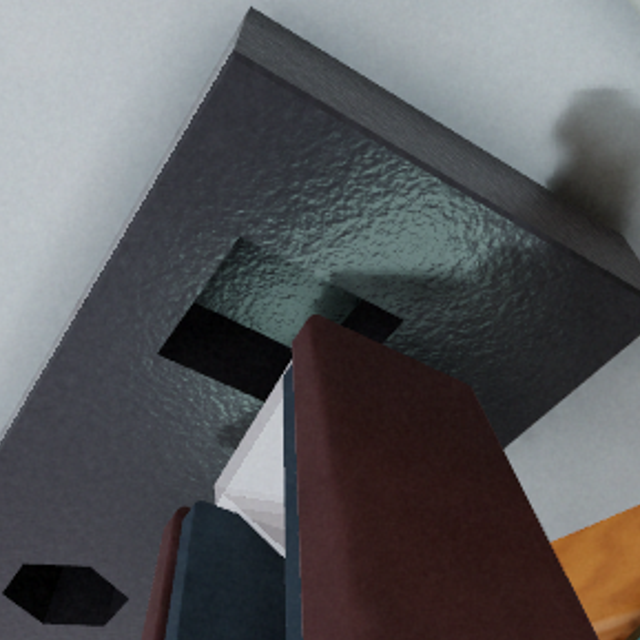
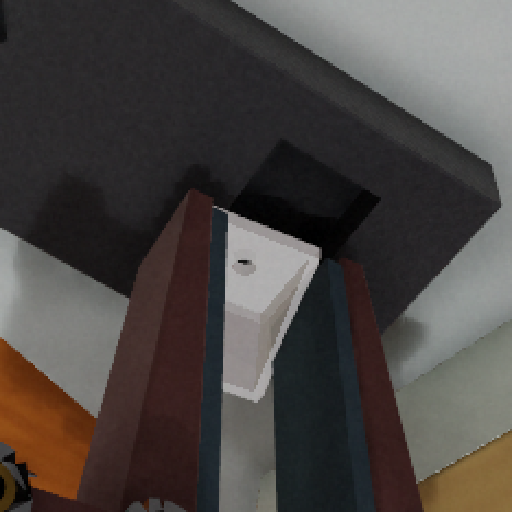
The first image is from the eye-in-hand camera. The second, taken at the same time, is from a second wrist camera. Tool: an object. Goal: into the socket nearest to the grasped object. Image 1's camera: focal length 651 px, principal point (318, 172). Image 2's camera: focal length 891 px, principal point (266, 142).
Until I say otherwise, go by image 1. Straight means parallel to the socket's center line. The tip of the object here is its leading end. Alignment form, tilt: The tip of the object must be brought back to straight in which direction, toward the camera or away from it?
The tip must be brought back 3° toward the camera.

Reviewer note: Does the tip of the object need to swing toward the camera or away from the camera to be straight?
The tip needs to swing 3° toward the camera.

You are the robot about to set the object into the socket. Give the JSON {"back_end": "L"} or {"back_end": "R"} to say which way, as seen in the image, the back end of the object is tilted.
{"back_end": "R"}

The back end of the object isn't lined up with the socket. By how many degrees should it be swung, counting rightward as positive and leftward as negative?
-14°

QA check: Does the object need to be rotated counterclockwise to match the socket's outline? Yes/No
No

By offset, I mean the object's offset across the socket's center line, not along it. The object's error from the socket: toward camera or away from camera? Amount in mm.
Away from camera, 9.5 mm.

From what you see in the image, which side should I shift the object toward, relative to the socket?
The left
